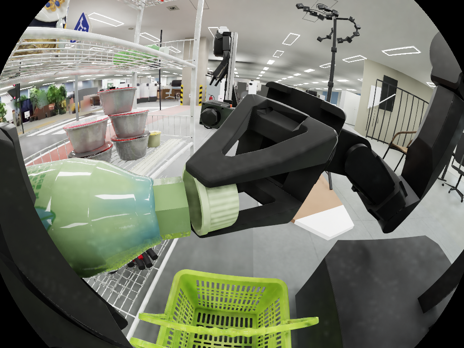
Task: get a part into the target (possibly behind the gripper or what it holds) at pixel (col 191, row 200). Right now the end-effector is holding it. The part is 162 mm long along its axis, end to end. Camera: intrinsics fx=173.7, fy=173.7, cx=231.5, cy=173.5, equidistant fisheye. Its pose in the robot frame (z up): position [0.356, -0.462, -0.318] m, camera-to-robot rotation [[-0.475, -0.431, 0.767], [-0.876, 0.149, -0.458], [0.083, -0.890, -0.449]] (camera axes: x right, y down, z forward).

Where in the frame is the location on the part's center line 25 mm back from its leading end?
[129, 213]
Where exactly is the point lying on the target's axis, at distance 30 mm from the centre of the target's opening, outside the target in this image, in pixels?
[124, 212]
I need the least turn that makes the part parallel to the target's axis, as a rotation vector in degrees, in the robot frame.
[0, 0, 6]
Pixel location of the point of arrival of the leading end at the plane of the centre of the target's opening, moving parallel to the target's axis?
[191, 204]
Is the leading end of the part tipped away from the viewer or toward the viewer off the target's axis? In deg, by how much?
toward, 5°
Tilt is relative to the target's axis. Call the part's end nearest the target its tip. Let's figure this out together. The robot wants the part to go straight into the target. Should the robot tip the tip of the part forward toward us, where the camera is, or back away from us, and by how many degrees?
Back away from us, 5 degrees.
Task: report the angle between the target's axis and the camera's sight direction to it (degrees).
77°
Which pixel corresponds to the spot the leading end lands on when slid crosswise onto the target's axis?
[184, 201]
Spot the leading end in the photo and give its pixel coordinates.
[184, 206]
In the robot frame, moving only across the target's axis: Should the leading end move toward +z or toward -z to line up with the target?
+z
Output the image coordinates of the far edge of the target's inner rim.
[185, 201]
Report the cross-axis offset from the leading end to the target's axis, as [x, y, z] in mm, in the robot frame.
[0.3, 0.0, 2.4]
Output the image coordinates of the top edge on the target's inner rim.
[185, 168]
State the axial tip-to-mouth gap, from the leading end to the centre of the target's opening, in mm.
3.2 mm
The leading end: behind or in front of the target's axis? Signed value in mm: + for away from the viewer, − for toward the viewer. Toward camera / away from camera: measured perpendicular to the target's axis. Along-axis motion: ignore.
1.2
